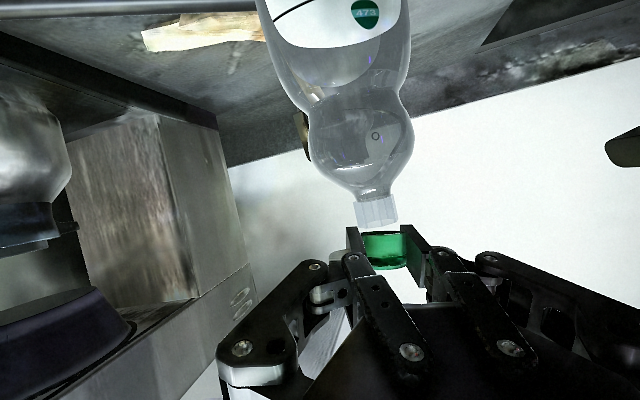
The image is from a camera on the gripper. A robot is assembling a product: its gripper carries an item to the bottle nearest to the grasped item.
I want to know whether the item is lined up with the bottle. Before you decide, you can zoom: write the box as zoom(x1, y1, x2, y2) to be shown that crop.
zoom(340, 190, 440, 290)
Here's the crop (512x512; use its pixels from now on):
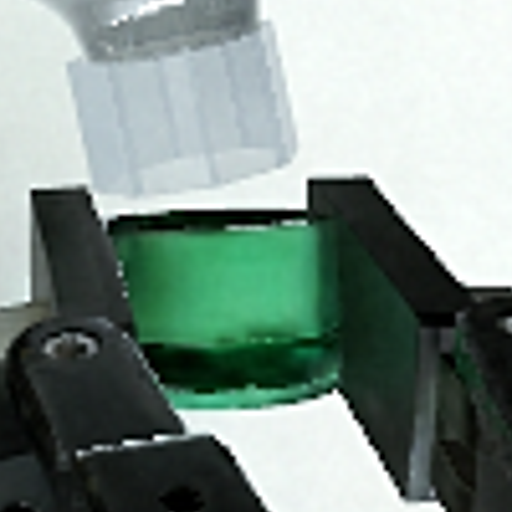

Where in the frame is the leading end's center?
(203, 217)

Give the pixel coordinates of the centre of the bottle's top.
(196, 171)

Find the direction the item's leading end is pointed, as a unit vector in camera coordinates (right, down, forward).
[-0.06, -1.00, 0.05]

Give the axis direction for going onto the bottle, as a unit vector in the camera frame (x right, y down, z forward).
[-0.22, -0.98, -0.05]

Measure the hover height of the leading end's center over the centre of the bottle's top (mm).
5

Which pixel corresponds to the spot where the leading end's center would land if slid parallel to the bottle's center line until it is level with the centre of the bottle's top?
(194, 173)

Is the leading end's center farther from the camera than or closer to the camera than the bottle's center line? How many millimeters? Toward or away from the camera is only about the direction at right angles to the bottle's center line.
Hard to tell from this view: somewhere between 12 mm closer and 3 mm farther. A closer look or another angle would help.

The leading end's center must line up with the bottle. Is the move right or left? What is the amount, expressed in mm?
0 mm

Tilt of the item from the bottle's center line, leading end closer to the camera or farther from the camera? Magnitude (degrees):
7 deg farther

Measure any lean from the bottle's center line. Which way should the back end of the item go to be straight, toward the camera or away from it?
Away from the camera, by 7°.
